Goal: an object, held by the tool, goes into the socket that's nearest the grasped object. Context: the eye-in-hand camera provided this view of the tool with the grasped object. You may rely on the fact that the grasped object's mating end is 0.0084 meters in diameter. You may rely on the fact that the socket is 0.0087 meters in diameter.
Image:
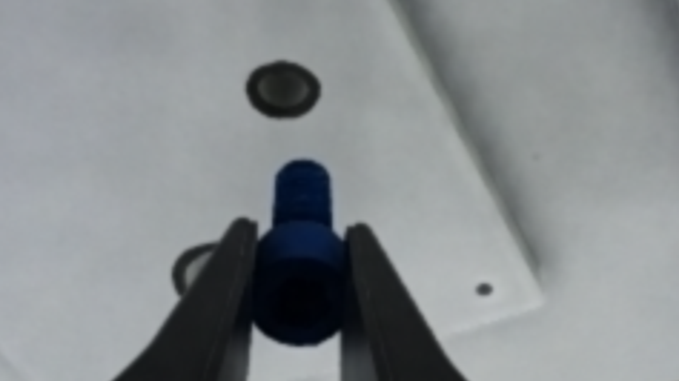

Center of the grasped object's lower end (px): [302, 182]
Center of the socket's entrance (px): [283, 91]
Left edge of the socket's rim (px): [257, 89]
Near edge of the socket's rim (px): [284, 70]
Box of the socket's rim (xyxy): [257, 70, 308, 111]
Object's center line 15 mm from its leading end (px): [300, 240]
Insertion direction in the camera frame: [0.02, -0.50, 0.87]
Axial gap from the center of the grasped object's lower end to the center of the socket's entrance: 26 mm
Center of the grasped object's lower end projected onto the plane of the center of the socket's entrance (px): [308, 77]
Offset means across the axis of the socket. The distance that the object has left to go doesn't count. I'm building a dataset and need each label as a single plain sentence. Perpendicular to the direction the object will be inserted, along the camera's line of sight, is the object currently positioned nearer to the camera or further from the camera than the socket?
It is positioned nearer to the camera.
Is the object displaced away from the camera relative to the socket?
No
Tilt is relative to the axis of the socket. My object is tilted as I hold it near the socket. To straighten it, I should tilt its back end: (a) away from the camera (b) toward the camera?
a
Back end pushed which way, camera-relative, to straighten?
Away from the camera.
